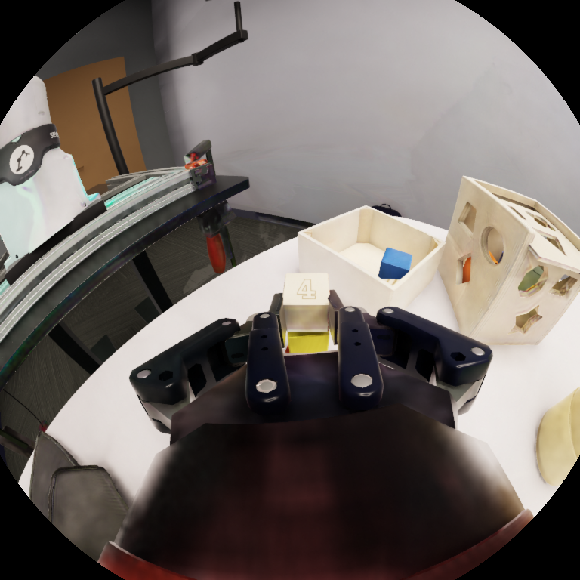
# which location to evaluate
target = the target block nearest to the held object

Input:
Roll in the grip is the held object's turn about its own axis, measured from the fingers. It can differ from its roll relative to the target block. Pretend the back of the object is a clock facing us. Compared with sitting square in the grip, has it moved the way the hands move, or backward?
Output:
It has moved the way the hands move, 5°.
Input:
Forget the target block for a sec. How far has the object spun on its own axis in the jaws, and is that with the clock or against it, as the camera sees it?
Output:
5 degrees with the clock
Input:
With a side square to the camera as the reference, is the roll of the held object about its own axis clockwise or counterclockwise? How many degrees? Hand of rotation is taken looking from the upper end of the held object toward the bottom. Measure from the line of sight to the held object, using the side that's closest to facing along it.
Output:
clockwise, 3°
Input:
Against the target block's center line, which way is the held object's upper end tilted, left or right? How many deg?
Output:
left, 1°
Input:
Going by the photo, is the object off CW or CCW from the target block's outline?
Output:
It's off 6° CW.
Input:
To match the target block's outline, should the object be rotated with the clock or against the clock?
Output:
against
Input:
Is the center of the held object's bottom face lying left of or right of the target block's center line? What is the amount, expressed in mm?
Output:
0 mm
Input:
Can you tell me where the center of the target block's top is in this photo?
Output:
(307, 319)
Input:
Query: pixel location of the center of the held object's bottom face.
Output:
(307, 315)
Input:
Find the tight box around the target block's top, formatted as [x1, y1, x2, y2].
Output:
[286, 303, 330, 338]
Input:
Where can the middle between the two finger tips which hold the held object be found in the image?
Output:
(305, 304)
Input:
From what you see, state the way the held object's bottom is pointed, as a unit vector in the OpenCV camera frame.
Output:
[0.09, 0.72, 0.69]
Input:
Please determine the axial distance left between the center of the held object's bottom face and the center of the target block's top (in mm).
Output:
5 mm
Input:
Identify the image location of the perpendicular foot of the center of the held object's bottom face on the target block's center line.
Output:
(307, 315)
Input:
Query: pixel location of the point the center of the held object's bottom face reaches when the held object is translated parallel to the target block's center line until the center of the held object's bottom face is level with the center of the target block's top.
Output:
(307, 320)
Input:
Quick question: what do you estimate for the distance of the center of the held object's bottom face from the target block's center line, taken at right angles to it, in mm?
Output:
1 mm
